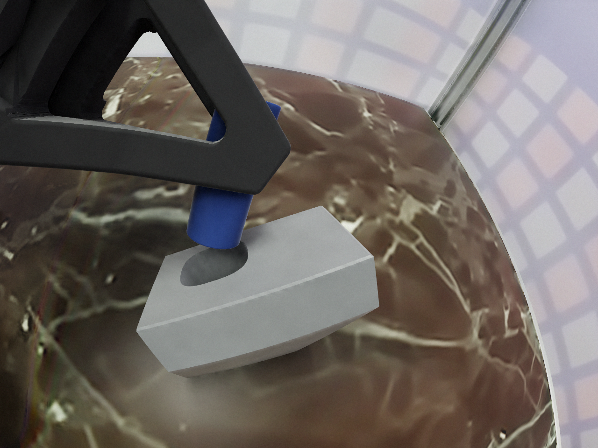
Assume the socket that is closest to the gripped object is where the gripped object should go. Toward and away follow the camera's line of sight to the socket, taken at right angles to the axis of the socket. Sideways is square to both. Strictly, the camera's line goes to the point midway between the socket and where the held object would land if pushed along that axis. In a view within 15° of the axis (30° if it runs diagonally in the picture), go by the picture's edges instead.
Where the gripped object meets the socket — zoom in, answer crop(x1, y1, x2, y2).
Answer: crop(120, 160, 280, 320)
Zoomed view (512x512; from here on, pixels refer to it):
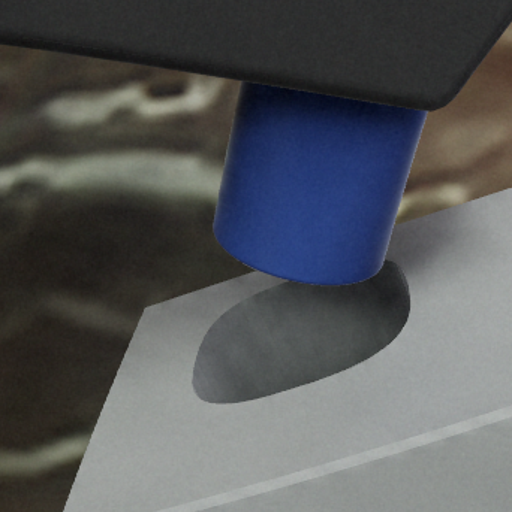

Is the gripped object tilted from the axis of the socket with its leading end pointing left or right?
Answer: left

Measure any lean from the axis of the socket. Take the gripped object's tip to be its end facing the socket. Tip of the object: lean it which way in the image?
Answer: Right

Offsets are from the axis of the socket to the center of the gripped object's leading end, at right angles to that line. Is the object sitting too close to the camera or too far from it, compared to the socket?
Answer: Too far

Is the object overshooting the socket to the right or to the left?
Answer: right

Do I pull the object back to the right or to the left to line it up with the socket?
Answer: left

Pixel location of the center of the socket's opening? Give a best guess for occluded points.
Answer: (299, 325)

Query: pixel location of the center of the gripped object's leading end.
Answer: (298, 243)

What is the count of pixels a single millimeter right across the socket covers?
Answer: 10.7

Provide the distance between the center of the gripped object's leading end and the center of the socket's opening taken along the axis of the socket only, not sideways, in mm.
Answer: 7 mm

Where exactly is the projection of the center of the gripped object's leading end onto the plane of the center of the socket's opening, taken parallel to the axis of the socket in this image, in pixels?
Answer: (326, 310)
